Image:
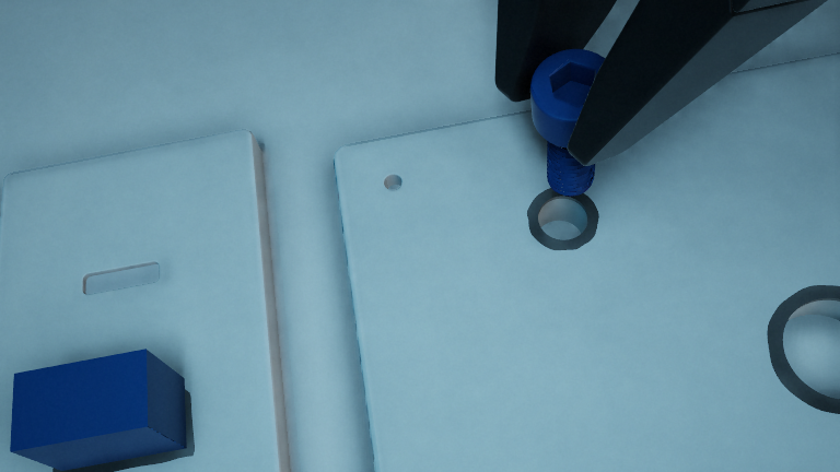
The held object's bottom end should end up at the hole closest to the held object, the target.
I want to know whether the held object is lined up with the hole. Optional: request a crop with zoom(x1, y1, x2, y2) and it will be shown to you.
zoom(450, 30, 710, 290)
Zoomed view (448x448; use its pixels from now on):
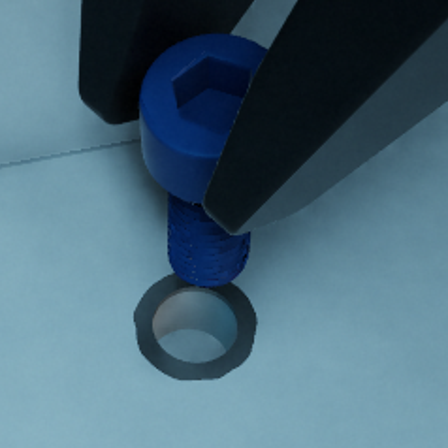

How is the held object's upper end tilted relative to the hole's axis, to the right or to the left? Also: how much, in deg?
3.9° left

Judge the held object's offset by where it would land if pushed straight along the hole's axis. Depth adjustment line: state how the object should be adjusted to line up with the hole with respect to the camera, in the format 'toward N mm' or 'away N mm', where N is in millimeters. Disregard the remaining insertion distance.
toward 5.9 mm

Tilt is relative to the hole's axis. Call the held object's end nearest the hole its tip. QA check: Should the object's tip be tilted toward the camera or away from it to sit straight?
The tip should be tilted 1.8° toward the camera.

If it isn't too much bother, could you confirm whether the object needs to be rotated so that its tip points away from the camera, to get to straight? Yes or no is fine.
No
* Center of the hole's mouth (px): (195, 324)
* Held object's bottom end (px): (208, 254)
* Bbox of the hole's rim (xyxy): [152, 287, 238, 362]
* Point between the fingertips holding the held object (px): (200, 167)
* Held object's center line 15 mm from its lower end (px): (208, 178)
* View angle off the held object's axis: 28.4°
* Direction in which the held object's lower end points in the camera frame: [0.16, 0.41, 0.90]
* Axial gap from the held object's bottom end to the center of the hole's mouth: 4.3 mm
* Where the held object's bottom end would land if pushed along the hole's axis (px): (205, 275)
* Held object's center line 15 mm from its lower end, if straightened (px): (220, 175)
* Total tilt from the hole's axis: 4.3°
